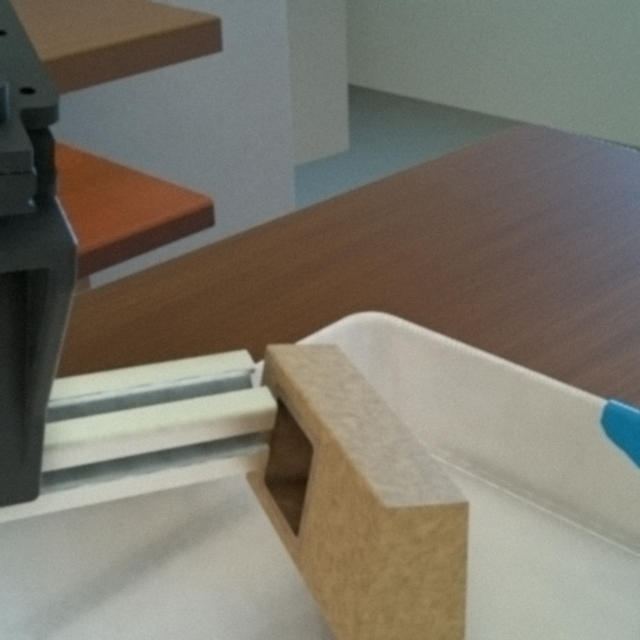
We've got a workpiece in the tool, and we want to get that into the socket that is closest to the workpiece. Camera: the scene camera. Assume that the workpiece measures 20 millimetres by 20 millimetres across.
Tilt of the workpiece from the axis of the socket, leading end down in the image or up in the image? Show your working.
Leading end at (255, 409)
30 mm back along its center line: (127, 432)
If it were straight, that would be at (125, 414)
The difference has a component of 18.0 px down in the image
At about 4.63 px/mm, that's 18.0 / 4.63 = 3.9 mm
Its tail end leans asin(3.9 / 30) = 7° that way, so its leading end points up in the image
Answer: up
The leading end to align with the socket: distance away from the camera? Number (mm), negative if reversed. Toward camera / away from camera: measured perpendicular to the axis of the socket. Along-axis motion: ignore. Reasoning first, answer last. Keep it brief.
Leading end at (255, 409), socket at (287, 465)
Gap along the axis ≈ 3.7 mm
Pushed straight in, it lands at (270, 408)
Its miss has a component of 14.0 px farther from the camera
Scale that way ≈ 1.6 px/mm
Offset = 14.0 / 1.6 = 8.8 mm
Answer: -8.8
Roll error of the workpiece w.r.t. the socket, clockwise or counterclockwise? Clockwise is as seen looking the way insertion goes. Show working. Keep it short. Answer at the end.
Across its leading end, its midline runs from (240, 380) to (271, 439)
Matched to the socket, that would run from (239, 388) to (272, 430)
So it's rolled about 13° clockwise
Answer: clockwise
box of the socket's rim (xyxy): [263, 393, 314, 540]
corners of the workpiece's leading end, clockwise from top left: (245, 347), (277, 406), (266, 470), (235, 411)
